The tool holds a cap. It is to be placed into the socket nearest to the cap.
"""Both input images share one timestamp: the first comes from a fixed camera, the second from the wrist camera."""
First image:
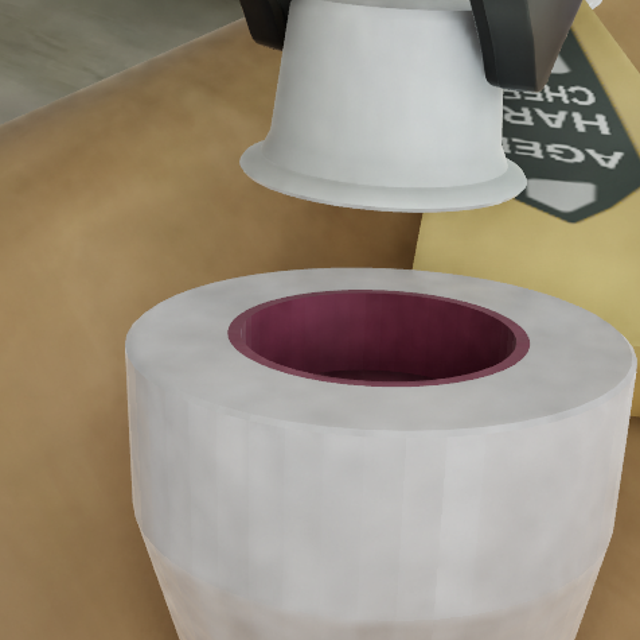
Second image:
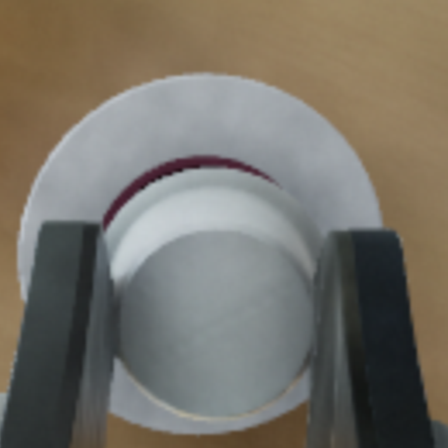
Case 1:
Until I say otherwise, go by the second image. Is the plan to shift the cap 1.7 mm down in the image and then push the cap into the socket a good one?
Not yet. Swing the cap's rear end 4° right and 2° down in the image, pivoting on its leading end. Then make that move, and push it straight in.
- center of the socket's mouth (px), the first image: (377, 332)
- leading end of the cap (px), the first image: (382, 172)
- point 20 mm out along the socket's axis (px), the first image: (383, 195)
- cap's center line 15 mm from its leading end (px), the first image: (392, 57)
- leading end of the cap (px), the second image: (212, 290)
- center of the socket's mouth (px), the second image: (203, 269)
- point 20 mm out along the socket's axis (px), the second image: (212, 295)
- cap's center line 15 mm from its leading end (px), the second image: (214, 312)
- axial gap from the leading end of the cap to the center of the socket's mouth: 23.4 mm
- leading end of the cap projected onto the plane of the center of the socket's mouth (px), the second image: (201, 260)
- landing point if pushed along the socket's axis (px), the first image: (374, 335)
